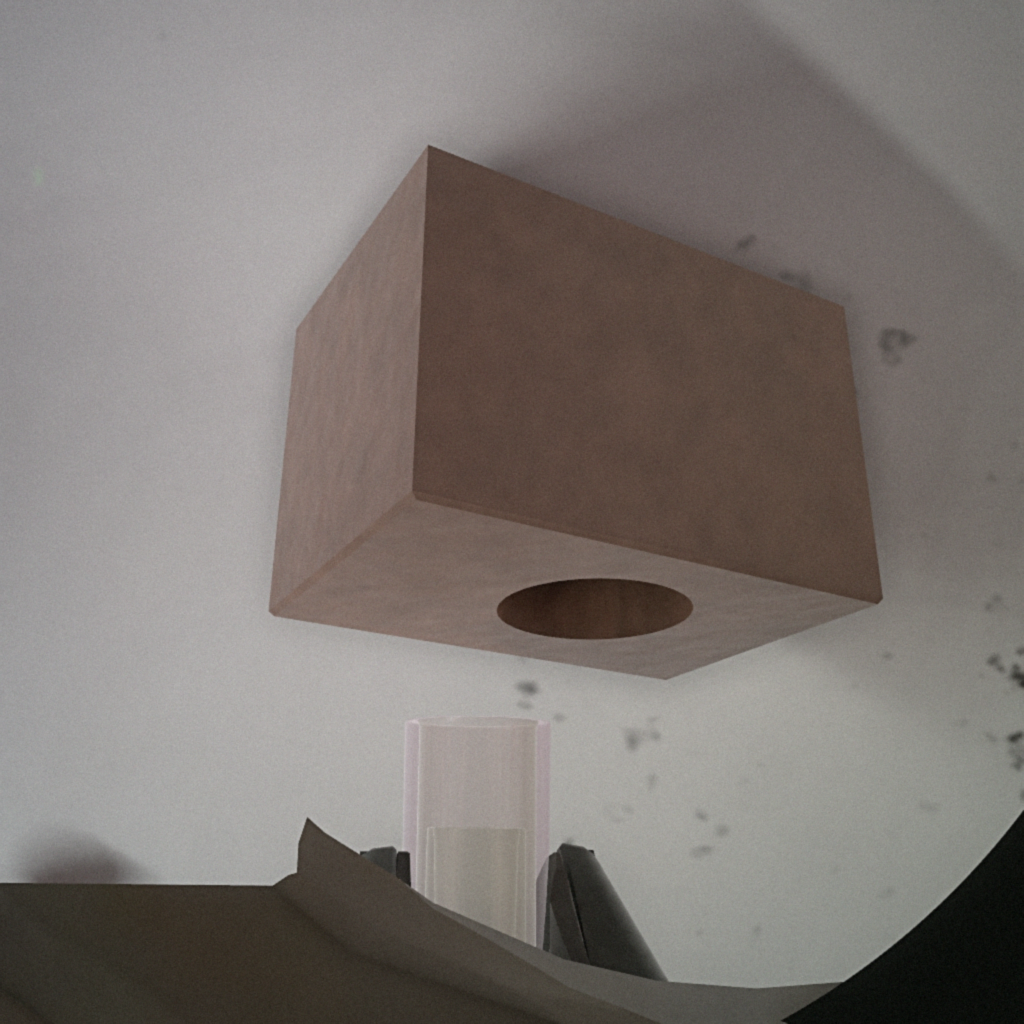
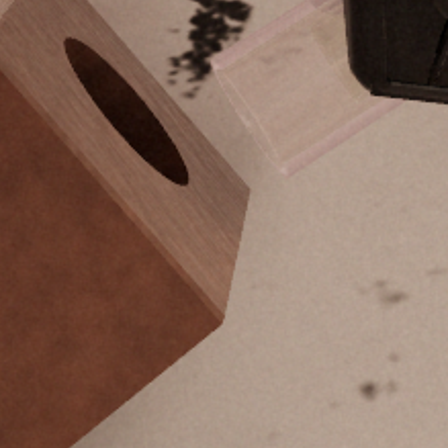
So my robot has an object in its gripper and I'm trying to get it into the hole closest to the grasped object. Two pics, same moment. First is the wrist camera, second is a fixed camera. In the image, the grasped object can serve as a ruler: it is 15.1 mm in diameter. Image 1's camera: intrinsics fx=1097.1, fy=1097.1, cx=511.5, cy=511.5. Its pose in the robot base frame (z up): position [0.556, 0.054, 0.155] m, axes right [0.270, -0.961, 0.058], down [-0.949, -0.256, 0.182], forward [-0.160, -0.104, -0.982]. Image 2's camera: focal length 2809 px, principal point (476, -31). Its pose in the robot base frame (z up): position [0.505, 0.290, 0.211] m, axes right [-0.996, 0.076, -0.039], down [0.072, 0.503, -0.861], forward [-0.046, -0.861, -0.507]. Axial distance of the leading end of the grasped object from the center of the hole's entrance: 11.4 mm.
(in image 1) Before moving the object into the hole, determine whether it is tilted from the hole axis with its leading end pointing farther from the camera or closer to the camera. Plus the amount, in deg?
8 degrees closer
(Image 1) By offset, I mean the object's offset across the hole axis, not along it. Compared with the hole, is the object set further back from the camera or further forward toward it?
Further back
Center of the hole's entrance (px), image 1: (594, 611)
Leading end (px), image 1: (478, 721)
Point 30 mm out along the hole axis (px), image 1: (601, 911)
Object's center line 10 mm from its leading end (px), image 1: (476, 821)
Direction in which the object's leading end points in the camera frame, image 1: [0.01, -0.97, 0.26]
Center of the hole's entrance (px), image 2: (127, 111)
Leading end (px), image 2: (248, 119)
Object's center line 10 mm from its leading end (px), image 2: (328, 68)
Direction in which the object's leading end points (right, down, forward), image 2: [-0.84, 0.54, -0.01]
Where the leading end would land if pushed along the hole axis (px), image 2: (167, 186)
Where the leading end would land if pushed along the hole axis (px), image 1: (480, 616)
